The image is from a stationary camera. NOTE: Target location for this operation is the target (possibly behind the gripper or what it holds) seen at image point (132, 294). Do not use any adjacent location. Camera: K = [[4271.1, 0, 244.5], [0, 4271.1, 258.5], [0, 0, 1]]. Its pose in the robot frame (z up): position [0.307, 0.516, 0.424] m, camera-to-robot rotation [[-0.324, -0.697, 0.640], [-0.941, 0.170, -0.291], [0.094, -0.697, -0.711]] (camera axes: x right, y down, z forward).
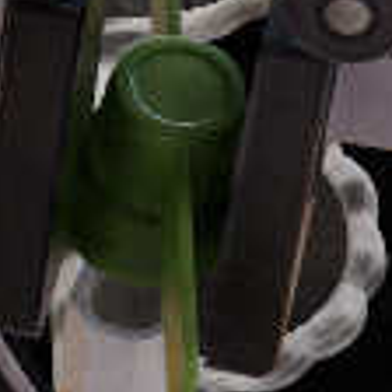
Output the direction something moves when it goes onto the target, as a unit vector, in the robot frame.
[0.00, 0.00, -1.00]
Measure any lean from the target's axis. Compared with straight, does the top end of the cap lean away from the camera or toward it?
toward
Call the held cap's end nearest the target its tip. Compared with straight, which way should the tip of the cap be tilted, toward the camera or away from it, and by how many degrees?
Toward the camera, 7°
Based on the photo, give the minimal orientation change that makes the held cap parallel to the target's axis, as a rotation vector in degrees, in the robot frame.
[-2, 9, 0]
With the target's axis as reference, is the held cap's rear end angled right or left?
Right
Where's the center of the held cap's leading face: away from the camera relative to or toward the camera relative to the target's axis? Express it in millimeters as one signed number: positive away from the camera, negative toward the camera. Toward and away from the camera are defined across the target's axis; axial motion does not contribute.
0.4
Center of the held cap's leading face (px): (147, 215)
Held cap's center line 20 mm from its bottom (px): (182, 86)
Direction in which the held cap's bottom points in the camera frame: [-0.18, 0.59, 0.79]
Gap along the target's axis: 10.8 mm
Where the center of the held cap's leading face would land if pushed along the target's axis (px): (138, 292)
